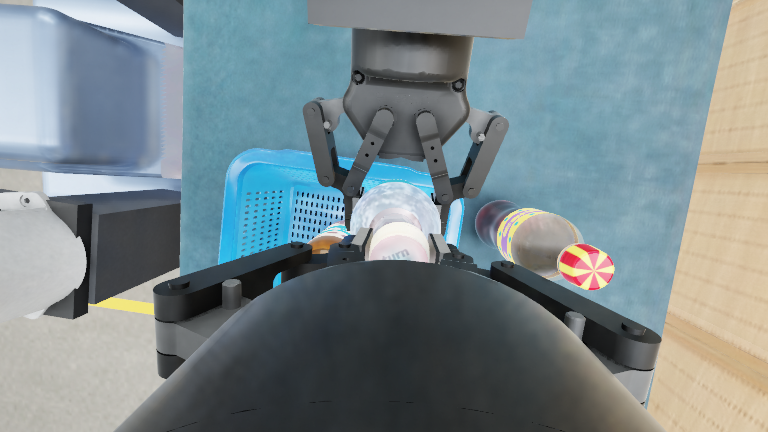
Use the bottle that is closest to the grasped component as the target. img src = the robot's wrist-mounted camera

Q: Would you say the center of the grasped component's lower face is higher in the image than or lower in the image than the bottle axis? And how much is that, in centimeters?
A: 0.40 cm lower
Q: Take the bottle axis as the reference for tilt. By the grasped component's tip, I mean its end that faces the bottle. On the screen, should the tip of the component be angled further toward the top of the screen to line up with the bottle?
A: No
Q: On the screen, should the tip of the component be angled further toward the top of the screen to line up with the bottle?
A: No
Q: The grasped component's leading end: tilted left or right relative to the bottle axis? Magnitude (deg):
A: 1 deg right
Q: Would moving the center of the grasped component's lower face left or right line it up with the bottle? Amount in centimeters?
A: 0.22 cm left
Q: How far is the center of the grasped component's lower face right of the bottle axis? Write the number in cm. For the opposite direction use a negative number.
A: +0.22
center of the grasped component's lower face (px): (399, 250)
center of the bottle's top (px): (395, 240)
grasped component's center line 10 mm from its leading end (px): (399, 257)
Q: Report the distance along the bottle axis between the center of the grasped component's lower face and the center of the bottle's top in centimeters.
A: Unclear when looking along the axis: probably 0.10 to 2.00 cm. A side view would help.
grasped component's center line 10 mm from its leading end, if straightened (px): (399, 254)
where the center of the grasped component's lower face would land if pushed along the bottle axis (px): (399, 247)
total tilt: 9 deg
